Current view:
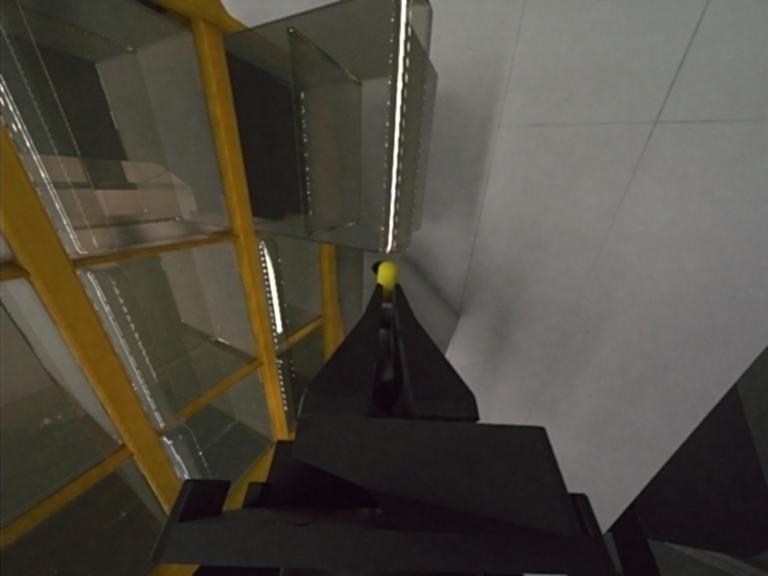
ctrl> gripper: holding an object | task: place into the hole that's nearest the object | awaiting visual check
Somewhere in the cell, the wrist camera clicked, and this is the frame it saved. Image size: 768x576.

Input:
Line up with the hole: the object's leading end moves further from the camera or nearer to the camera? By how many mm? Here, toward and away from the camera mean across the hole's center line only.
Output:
nearer, 3 mm
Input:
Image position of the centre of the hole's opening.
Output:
(385, 318)
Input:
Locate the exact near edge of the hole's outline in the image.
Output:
(385, 327)
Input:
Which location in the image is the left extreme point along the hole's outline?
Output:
(373, 317)
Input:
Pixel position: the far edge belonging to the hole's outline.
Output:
(386, 308)
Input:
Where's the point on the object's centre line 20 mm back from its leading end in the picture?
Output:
(388, 270)
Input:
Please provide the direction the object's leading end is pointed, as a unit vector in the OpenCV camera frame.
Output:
[-0.03, 0.71, 0.70]
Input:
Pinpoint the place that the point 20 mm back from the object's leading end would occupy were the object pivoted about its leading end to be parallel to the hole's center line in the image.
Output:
(388, 270)
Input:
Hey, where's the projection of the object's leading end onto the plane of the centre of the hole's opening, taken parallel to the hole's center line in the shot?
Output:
(385, 314)
